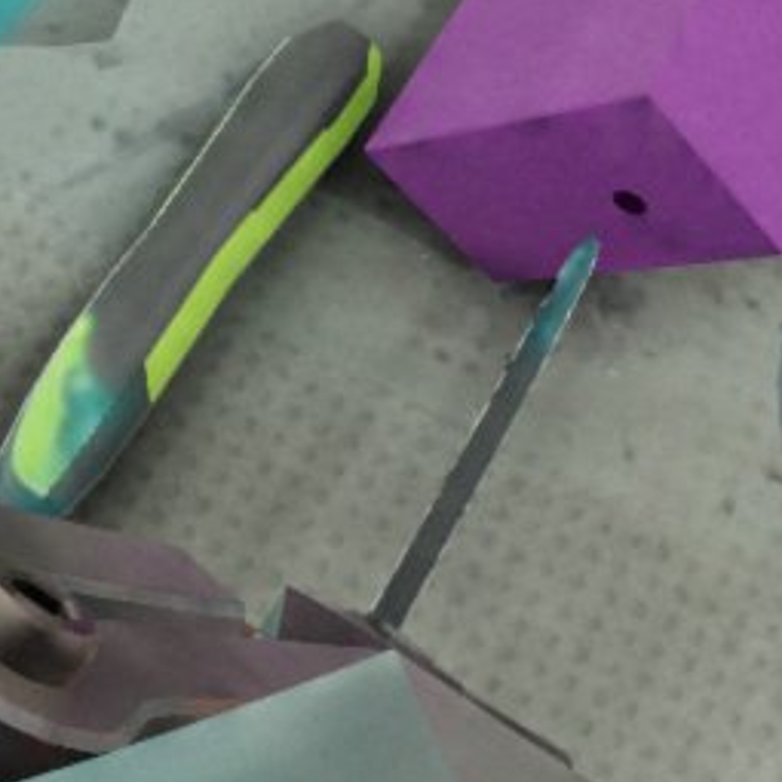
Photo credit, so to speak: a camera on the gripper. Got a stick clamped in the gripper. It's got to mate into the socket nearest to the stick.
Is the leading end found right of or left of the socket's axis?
Left
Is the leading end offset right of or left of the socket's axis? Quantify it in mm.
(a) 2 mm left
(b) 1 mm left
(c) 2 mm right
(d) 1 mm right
a
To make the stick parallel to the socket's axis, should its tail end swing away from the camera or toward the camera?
Away
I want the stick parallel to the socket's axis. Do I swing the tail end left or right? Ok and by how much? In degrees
0°
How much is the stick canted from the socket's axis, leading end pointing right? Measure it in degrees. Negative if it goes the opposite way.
0
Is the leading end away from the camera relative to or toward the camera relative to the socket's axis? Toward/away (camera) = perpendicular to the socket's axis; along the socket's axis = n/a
Away
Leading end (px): (591, 241)
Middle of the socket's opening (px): (629, 202)
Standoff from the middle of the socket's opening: 6 mm
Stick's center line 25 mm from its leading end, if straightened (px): (505, 400)
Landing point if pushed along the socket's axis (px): (612, 203)
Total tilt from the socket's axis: 10°
